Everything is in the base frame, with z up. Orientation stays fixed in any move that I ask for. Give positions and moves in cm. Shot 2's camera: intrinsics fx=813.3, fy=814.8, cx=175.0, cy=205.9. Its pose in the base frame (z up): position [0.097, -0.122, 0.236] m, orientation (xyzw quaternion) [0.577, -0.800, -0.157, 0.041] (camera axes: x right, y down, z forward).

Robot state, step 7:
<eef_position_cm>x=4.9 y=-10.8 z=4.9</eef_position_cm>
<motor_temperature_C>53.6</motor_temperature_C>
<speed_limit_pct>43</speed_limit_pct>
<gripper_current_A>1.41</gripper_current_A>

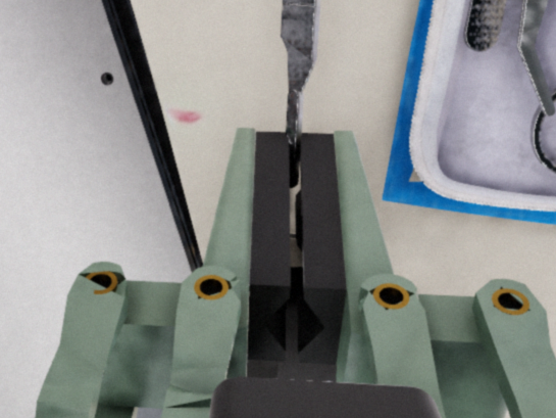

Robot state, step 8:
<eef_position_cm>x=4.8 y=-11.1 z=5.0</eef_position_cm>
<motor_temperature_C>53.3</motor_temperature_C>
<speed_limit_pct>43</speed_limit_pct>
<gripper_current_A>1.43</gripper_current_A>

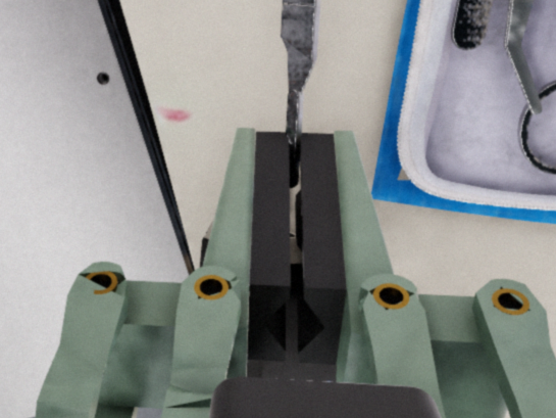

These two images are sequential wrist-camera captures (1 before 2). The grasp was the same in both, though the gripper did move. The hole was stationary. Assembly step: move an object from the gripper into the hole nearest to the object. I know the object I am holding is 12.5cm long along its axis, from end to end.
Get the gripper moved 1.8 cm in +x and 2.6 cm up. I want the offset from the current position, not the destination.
x=1.8 y=0.0 z=2.6
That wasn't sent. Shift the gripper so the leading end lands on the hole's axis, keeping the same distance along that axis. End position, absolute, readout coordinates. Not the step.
x=4.8 y=-11.1 z=5.2
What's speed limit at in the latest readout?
43%
